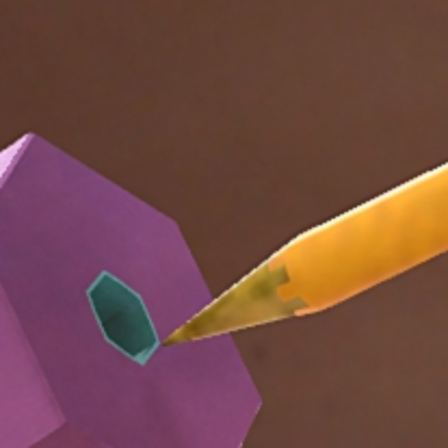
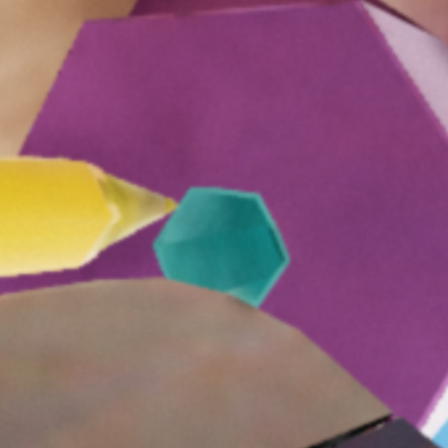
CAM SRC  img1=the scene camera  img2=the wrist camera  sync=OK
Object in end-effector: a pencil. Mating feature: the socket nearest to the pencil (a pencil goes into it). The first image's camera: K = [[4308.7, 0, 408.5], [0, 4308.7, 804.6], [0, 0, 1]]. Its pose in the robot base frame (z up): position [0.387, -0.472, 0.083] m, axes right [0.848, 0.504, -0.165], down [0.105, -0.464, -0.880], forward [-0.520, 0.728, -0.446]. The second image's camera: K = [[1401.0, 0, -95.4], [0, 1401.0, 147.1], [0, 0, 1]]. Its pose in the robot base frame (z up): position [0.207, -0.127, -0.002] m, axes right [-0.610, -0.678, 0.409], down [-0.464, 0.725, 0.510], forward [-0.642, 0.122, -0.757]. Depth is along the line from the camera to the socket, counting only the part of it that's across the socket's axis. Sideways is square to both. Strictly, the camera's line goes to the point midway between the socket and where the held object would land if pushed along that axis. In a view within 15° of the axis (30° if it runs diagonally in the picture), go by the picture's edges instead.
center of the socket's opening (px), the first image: [123, 317]
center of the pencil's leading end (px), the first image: [162, 344]
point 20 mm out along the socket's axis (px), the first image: [260, 227]
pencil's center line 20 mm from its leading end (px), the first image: [318, 269]
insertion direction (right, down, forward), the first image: [-0.76, 0.42, 0.50]
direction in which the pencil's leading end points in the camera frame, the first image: [-0.85, 0.36, 0.39]
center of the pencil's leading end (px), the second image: [176, 205]
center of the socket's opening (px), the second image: [219, 252]
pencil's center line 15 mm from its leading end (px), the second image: [83, 210]
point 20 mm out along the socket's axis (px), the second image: [139, 270]
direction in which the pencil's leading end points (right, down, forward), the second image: [0.60, 0.01, 0.80]
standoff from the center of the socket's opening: 0.0027 m
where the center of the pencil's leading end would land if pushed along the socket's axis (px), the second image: [186, 203]
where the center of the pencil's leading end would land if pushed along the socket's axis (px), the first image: [143, 357]

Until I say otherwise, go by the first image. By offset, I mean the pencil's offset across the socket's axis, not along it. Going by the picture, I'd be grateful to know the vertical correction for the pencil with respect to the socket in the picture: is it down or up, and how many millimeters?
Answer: Up, 4.7 mm

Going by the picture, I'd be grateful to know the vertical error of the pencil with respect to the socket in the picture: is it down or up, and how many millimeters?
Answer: Down, 4.7 mm

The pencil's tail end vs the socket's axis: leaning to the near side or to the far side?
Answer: far side
